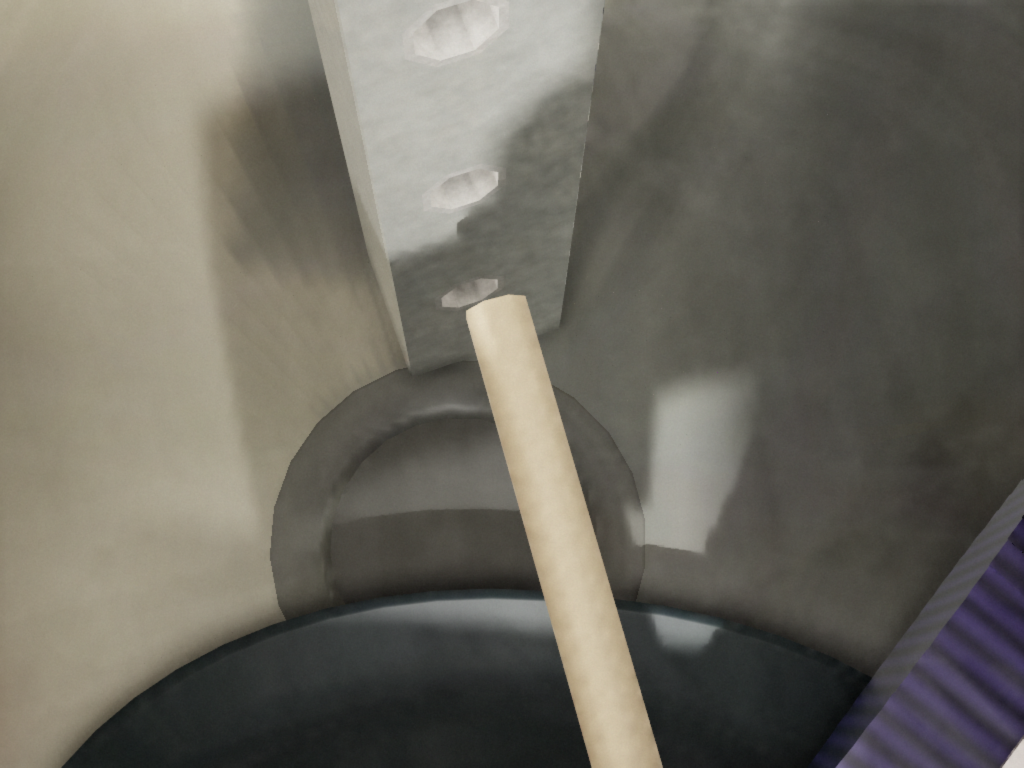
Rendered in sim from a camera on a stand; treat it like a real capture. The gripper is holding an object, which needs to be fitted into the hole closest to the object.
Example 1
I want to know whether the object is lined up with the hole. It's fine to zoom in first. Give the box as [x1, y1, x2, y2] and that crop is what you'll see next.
[200, 70, 680, 550]
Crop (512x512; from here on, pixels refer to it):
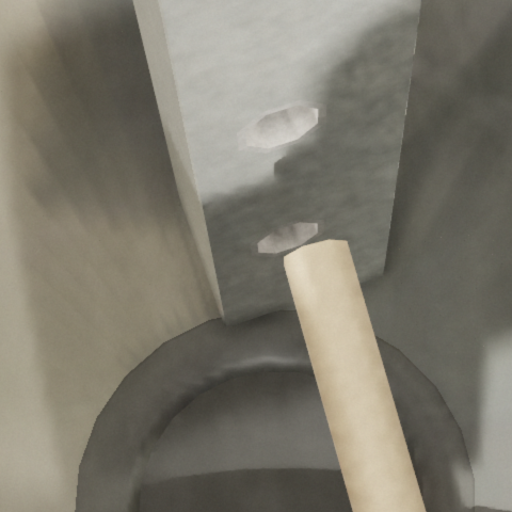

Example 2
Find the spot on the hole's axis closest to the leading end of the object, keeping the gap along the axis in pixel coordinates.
(331, 256)

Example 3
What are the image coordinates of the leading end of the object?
(315, 252)

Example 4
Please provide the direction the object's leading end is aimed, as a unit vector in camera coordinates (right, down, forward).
[-0.27, -0.94, 0.23]

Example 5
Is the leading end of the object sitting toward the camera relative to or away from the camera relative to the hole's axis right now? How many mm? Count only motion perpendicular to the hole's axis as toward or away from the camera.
Toward, 4.2 mm

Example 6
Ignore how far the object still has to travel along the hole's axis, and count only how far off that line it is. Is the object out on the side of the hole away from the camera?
No

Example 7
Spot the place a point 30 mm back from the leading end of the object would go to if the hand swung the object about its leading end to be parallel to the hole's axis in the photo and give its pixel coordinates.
(381, 428)

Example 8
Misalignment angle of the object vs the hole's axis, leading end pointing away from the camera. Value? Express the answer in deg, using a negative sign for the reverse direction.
-3

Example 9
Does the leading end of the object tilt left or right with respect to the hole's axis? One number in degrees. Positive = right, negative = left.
5

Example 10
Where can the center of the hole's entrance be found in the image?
(282, 127)

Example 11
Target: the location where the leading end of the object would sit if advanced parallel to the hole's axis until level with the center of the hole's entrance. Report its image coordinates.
(265, 121)
